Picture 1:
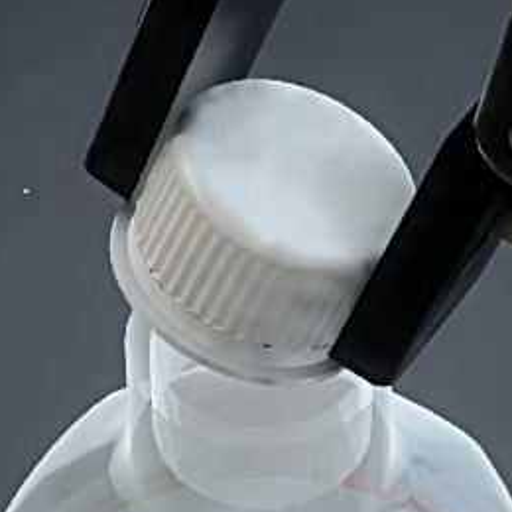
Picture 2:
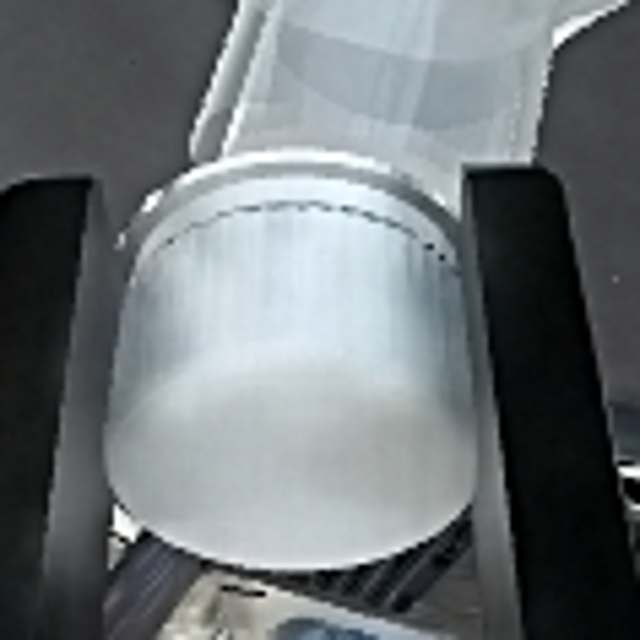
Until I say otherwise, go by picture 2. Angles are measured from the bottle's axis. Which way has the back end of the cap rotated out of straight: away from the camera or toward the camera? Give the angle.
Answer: Toward the camera, 18.5°
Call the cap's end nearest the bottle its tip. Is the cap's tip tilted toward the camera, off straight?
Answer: No.
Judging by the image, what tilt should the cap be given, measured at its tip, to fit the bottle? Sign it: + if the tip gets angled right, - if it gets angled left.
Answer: 11.9°
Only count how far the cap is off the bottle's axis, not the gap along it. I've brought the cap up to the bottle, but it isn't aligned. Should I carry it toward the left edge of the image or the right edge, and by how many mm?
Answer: The right edge, 3 mm
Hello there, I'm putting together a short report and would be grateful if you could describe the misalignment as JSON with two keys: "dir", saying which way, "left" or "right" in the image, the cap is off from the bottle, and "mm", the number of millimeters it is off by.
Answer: {"dir": "left", "mm": 3}
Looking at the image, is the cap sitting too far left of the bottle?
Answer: Yes
